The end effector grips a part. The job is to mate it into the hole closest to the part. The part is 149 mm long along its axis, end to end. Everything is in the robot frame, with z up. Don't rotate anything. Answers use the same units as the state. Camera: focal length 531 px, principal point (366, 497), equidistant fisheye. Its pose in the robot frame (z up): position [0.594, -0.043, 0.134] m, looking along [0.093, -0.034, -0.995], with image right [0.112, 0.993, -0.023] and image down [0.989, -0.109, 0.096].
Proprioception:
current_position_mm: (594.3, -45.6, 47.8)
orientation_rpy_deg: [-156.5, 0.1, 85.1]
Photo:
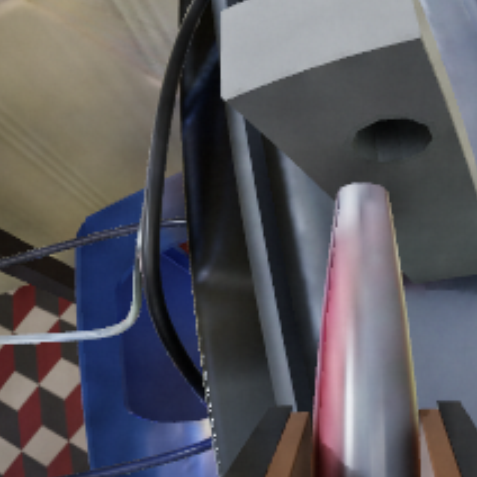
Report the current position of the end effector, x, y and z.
(594.3, -45.6, 47.8)

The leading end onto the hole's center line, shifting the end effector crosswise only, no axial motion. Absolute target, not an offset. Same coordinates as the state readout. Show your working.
Now at (594.3, -45.6, 47.8)
Move by (0.0, 5.1, 7.1)
x: 594.3 + 0.0 = 594.3
y: -45.6 + 5.1 = -40.5
z: 47.8 + 7.1 = 54.9
So: (594.3, -40.5, 54.9)

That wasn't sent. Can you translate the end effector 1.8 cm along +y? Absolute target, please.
(594.3, -27.6, 47.8)

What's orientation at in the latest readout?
[-156.5, 0.1, 85.1]
